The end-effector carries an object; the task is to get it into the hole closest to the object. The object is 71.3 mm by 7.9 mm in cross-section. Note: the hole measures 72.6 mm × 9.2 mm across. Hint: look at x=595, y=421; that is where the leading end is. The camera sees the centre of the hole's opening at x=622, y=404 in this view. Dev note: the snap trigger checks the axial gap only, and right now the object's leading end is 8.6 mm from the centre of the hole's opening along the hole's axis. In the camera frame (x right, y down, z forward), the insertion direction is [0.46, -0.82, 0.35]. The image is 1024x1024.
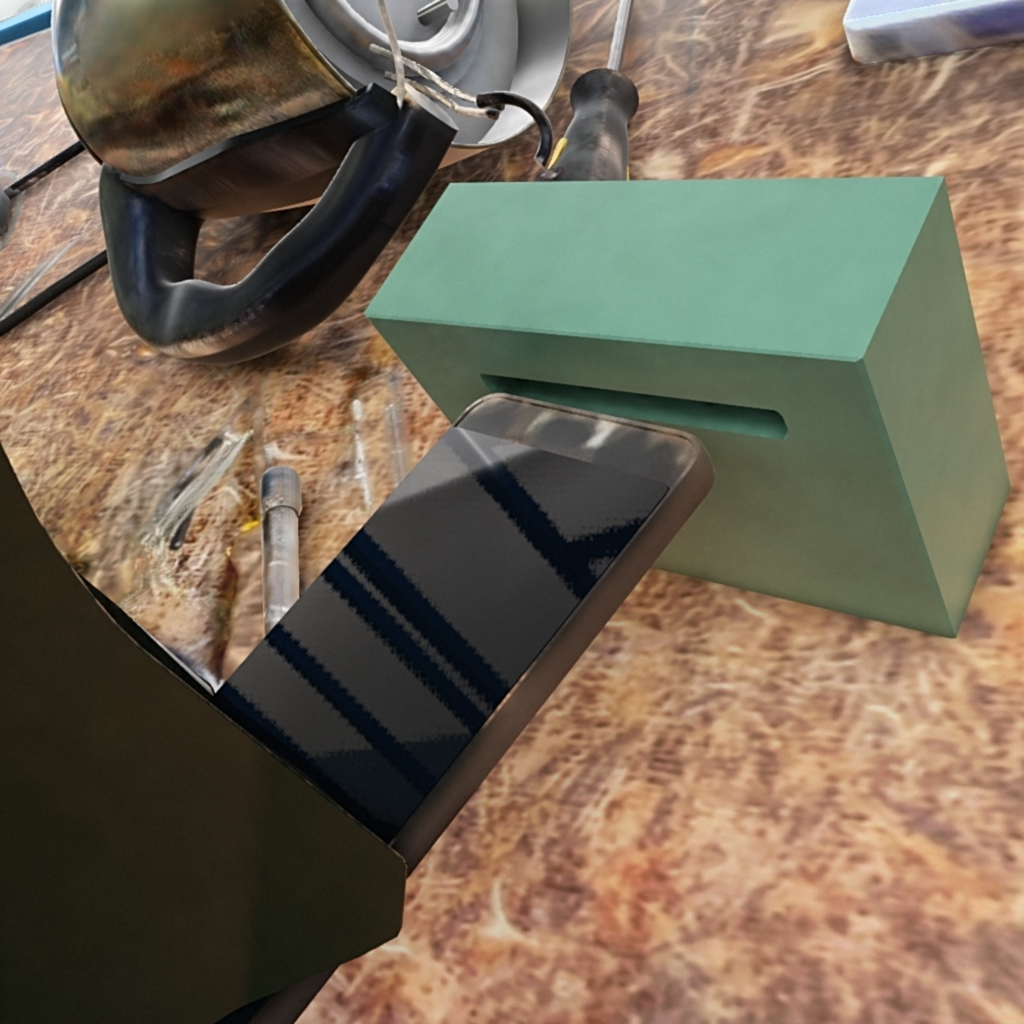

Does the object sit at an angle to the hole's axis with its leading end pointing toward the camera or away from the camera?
toward

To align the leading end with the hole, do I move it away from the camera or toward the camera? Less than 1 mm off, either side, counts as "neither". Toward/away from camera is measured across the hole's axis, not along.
away

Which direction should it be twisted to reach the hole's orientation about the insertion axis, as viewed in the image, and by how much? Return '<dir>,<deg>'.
clockwise,11

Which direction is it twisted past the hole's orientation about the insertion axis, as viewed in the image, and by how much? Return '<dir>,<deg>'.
counterclockwise,11

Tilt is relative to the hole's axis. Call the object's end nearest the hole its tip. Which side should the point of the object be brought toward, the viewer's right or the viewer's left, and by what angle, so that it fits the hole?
The viewer's left, 11°

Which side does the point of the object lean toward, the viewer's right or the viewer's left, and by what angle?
The viewer's right, 11°
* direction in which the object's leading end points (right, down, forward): [0.62, -0.74, 0.26]
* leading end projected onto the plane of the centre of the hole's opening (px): x=613, y=387
